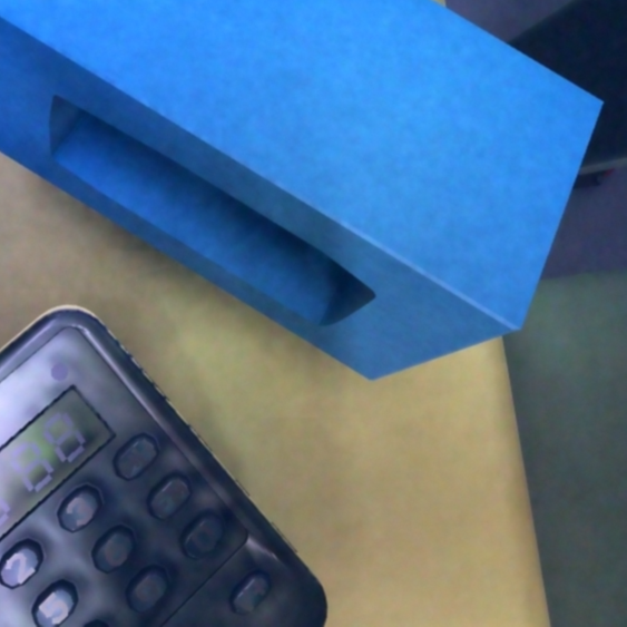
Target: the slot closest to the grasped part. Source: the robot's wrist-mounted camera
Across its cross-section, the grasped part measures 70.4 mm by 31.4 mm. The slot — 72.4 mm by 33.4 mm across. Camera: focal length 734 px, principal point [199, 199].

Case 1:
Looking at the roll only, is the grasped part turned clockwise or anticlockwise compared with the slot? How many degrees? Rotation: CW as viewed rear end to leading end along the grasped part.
Clockwise, 8°
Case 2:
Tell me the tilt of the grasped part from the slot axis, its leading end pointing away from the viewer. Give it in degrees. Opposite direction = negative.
-10
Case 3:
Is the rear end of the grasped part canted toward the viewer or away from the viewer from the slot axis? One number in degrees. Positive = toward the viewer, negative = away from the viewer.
-10
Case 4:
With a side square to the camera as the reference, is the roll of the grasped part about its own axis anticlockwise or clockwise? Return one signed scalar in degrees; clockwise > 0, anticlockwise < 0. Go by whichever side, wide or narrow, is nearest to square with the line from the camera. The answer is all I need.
14
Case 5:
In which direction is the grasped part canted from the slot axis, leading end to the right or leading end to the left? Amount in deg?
Right, 18°
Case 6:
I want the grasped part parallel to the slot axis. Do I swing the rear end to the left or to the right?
Right
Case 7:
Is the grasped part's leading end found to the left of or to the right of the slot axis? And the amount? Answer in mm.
Right, 20.7 mm
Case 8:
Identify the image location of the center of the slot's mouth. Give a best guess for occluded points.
[200, 219]
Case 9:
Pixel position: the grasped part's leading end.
[199, 436]
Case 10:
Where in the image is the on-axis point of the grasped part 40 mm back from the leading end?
[21, 603]
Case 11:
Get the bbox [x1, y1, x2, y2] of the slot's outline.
[49, 84, 388, 330]
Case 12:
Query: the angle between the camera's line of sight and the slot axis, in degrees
67°
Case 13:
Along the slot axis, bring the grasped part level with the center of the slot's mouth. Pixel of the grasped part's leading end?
[289, 270]
